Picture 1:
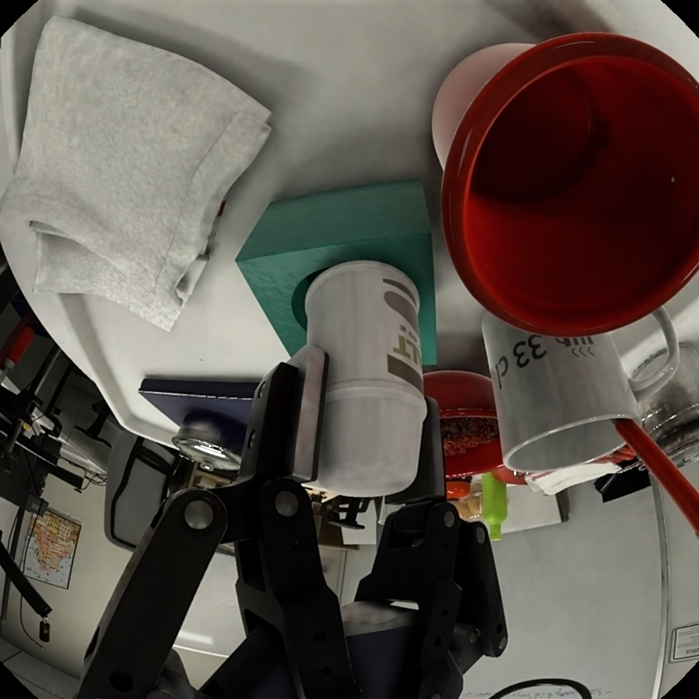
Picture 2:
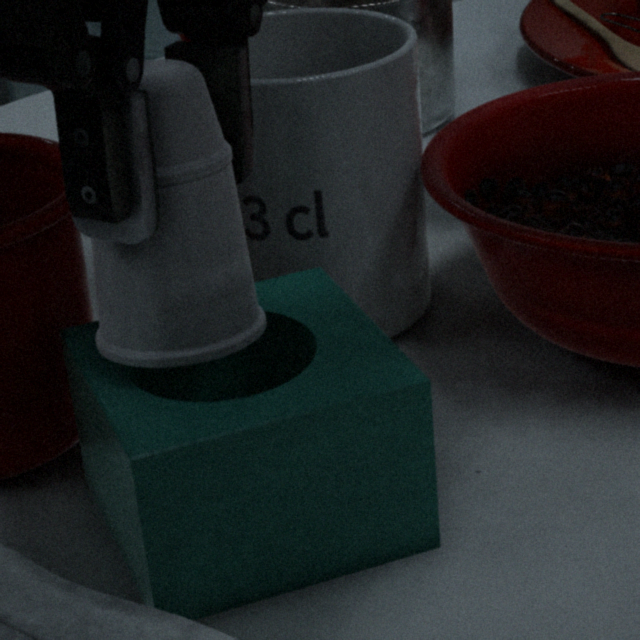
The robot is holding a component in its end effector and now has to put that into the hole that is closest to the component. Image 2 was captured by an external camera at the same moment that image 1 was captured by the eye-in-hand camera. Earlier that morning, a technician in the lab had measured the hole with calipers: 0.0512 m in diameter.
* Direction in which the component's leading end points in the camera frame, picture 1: [0.00, -0.80, 0.60]
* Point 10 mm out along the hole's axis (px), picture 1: [346, 330]
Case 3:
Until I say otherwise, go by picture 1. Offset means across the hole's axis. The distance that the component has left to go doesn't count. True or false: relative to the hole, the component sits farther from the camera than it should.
False
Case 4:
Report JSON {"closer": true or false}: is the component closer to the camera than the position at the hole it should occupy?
{"closer": true}
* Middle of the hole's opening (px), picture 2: [220, 353]
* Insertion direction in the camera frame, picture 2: [0.08, 0.89, 0.45]
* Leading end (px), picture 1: [362, 305]
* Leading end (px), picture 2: [181, 334]
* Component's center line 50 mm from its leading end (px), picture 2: [156, 153]
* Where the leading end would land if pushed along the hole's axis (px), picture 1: [363, 297]
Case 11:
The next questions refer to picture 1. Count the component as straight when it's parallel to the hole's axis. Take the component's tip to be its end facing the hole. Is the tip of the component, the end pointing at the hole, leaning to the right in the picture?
No
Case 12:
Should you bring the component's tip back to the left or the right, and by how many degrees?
The right, 6°
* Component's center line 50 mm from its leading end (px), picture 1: [365, 420]
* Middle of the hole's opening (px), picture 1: [349, 312]
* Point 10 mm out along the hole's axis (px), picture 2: [216, 319]
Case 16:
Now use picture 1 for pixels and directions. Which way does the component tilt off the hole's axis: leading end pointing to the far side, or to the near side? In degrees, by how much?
0°
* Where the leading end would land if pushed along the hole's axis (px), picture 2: [183, 348]
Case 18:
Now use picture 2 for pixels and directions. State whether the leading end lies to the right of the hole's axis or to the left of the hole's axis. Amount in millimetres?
Left, 9.6 mm
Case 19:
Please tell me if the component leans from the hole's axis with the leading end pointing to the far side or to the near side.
Near side
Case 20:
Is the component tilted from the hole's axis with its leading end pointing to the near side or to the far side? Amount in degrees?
Near side, 6°
